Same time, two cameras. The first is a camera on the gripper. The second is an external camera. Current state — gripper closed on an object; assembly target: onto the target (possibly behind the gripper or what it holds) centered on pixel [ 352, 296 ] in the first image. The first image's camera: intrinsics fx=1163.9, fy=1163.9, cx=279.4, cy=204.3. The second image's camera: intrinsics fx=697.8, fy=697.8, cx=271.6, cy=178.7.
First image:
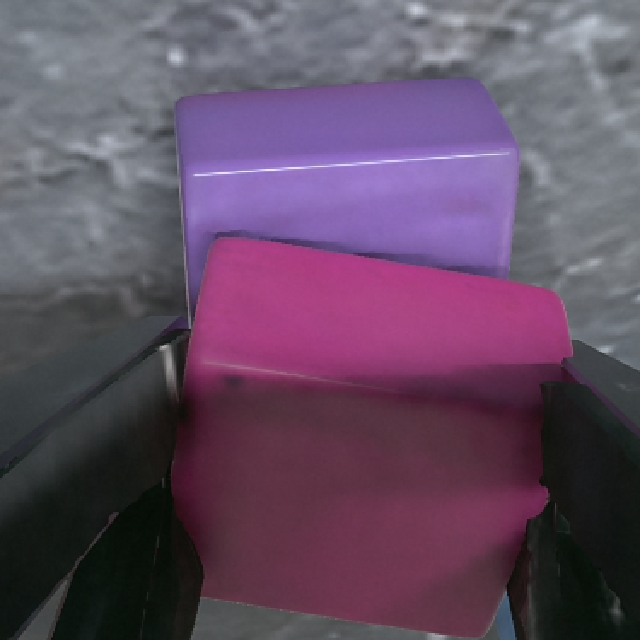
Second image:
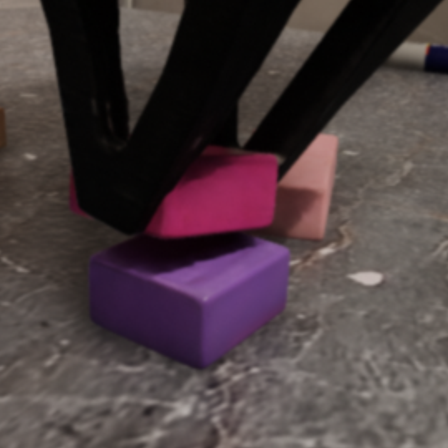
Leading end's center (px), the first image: [356, 381]
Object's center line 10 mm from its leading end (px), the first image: [353, 466]
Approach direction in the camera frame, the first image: [-0.12, -0.52, 0.85]
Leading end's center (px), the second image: [171, 220]
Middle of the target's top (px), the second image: [193, 250]
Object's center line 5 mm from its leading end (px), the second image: [173, 196]
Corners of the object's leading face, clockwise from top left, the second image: [66, 212], [177, 205], [274, 228], [163, 241]
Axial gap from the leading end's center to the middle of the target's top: 4.8 mm
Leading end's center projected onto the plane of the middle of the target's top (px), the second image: [171, 241]
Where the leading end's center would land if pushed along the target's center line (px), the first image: [347, 348]
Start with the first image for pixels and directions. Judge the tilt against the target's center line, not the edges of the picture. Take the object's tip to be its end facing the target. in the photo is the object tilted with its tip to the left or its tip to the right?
right
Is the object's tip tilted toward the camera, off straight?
Yes.
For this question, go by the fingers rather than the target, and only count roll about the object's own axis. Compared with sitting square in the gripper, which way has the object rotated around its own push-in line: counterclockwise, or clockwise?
It has rotated clockwise, by 11 degrees.
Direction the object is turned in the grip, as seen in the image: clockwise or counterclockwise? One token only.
clockwise
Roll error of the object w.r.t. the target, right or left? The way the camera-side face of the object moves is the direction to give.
Right
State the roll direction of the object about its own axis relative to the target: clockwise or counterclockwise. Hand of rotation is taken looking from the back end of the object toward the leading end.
Clockwise
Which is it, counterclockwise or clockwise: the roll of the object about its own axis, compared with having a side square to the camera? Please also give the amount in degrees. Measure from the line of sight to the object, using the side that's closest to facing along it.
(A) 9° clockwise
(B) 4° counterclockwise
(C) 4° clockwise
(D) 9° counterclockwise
A
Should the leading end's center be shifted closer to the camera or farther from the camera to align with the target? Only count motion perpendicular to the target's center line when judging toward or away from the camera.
Closer
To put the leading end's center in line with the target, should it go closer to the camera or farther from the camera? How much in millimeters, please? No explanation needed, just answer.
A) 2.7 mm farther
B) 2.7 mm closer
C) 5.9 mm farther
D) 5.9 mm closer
D
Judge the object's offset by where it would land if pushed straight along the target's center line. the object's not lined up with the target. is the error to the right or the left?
to the left
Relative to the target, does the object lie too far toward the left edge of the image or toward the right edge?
It lies too far toward the left edge.
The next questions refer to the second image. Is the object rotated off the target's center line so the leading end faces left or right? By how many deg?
3° left
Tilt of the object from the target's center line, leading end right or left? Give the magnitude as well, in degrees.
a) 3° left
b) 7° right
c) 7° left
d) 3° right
a
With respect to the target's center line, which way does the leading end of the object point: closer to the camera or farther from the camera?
Closer
